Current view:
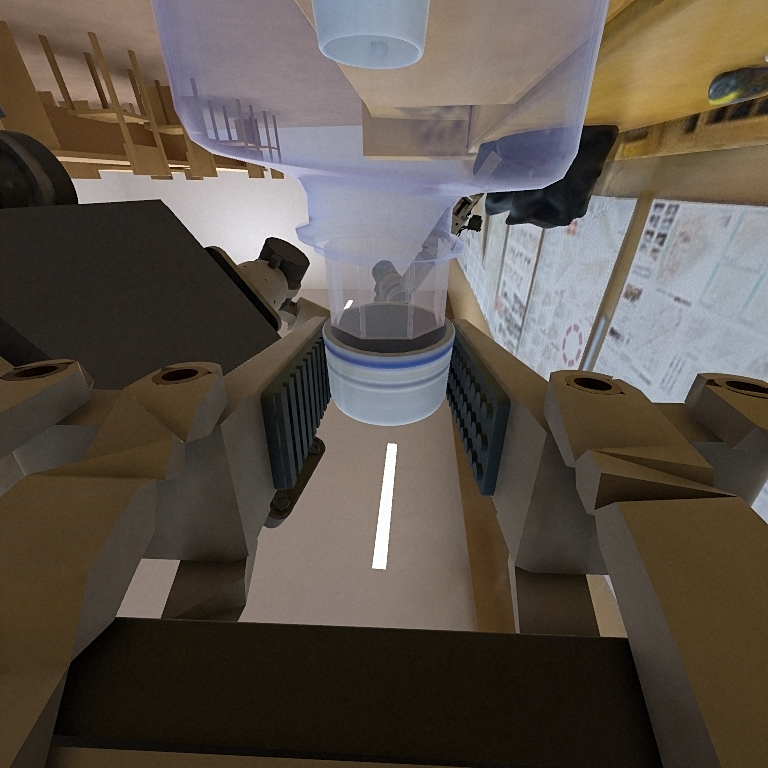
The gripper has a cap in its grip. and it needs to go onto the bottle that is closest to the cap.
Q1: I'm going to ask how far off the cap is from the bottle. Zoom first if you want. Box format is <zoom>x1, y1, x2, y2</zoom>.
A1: <zoom>330, 270, 530, 470</zoom>
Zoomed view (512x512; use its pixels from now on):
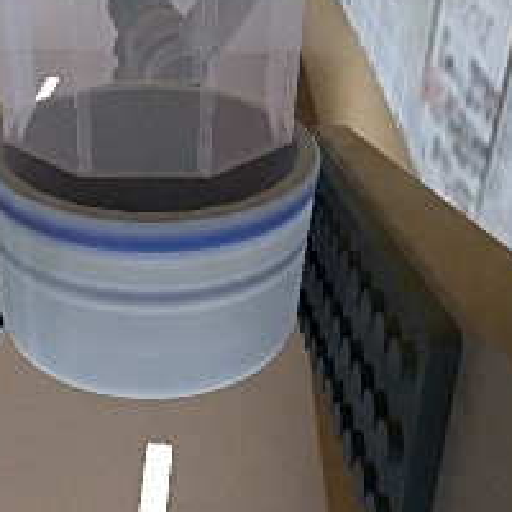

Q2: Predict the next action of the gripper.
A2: Swing the cap's tail end 2 degrees to the near side, pivoting on its leading end. Move the cap 2 mm to the near side. Then guide it straight on.
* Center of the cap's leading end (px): (150, 141)
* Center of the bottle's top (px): (150, 121)
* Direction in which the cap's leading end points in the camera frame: [0.00, -0.83, -0.56]
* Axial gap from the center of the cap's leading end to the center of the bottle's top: 3 mm
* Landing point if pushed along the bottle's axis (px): (150, 116)
